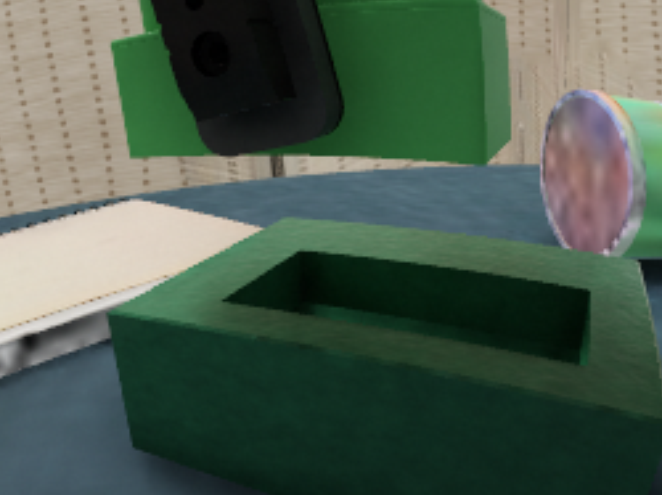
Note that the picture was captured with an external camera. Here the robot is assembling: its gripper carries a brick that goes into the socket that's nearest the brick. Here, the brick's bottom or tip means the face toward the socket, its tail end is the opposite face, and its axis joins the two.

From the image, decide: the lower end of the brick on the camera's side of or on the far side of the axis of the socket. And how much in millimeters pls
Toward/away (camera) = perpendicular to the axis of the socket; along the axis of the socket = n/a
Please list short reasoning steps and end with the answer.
Bottom at (321,141), socket at (416,293)
Gap along the axis ≈ 28.7 mm
Pushed straight in, it lands at (329,291)
Its miss has a component of 0.5 px away from the camera
Scale that way ≈ 1.87 px/mm
Offset = 0.5 / 1.87 = 0.3 mm
So: 0.3 mm to the far side

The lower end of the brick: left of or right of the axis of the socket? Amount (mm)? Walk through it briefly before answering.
Bottom at (321,141), socket at (416,293)
Gap along the axis ≈ 28.7 mm
Pushed straight in, it lands at (329,291)
Its miss has a component of 87.4 px left
Scale that way ≈ 5.17 px/mm
Offset = 87.4 / 5.17 = 16.9 mm
So: 16.9 mm left

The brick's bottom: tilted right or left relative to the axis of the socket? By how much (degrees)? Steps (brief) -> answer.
Bottom at (321,141)
10 mm back along its center line: (315,85)
If it were straight, that would be at (316,85)
The difference has a component of 0.1 px left
At about 5.68 px/mm, that's 0.1 / 5.68 = 0.0 mm
Its tail end leans asin(0.0 / 10) = 0° that way
So: 0 deg

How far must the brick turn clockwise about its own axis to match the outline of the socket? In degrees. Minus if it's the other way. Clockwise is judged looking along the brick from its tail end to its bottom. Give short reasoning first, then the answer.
Across its bottom, its midline runs from (179,143) to (500,150)
Matched to the socket, that would run from (177,143) to (501,150)
So it's rolled about 1° clockwise
So: -1

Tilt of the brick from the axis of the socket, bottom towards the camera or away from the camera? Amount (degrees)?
1 deg away
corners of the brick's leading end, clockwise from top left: (127,158), (221,131), (511,139), (485,166)
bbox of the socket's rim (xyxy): [219, 249, 590, 366]
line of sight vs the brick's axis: 82 deg
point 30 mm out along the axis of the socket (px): (415,132)
